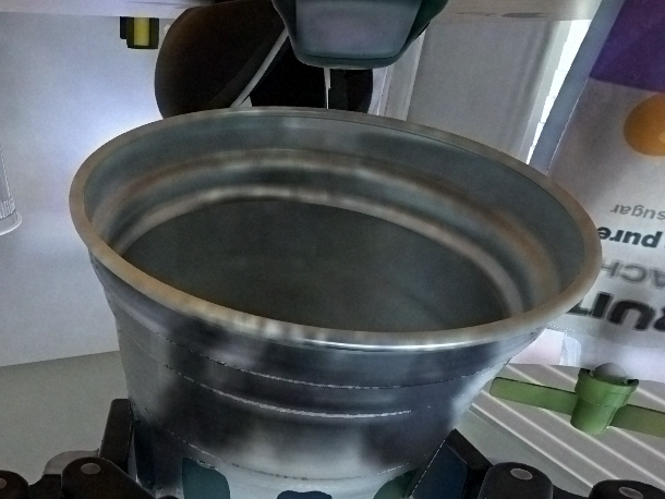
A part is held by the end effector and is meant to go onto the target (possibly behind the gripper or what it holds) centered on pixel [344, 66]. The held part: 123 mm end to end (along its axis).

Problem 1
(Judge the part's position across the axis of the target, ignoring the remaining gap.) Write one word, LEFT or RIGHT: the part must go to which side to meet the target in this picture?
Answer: RIGHT
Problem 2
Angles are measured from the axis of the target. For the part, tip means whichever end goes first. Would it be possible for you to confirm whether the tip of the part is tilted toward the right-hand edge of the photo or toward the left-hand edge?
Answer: It is tilted toward the right-hand edge.
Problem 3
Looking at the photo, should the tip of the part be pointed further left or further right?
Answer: It should be pointed further left.
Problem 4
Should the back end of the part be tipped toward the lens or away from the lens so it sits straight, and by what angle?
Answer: Toward the lens, 12°
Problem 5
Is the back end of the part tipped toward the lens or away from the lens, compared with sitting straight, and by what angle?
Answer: Away from the lens, 12°
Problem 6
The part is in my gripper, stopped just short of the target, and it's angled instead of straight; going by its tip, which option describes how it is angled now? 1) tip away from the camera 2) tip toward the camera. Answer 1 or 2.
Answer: 2
